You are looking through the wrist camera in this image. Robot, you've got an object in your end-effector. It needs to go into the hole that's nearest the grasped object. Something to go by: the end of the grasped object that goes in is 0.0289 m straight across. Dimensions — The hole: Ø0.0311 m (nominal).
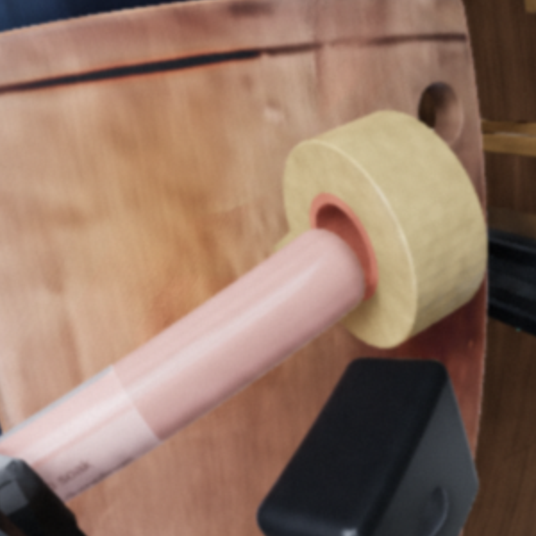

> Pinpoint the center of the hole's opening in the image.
(342, 247)
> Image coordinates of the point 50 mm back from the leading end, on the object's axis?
(224, 345)
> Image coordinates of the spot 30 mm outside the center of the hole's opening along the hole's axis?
(267, 284)
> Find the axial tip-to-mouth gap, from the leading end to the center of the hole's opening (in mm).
2 mm
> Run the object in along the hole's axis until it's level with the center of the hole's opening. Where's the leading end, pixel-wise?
(355, 252)
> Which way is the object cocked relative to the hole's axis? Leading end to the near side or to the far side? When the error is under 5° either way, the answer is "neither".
Near side
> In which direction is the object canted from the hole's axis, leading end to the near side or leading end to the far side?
Near side
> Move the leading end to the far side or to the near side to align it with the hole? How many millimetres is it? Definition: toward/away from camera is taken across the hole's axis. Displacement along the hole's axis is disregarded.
Far side, 7 mm
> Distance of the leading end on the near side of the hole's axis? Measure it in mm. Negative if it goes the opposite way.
7
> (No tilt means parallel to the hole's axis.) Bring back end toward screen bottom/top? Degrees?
Toward screen top, 10°
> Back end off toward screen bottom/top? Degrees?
Toward screen bottom, 10°
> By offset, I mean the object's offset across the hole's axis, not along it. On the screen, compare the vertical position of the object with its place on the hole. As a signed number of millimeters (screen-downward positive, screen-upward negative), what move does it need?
-3 mm
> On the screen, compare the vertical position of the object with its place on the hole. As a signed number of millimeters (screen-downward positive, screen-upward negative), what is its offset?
+3 mm
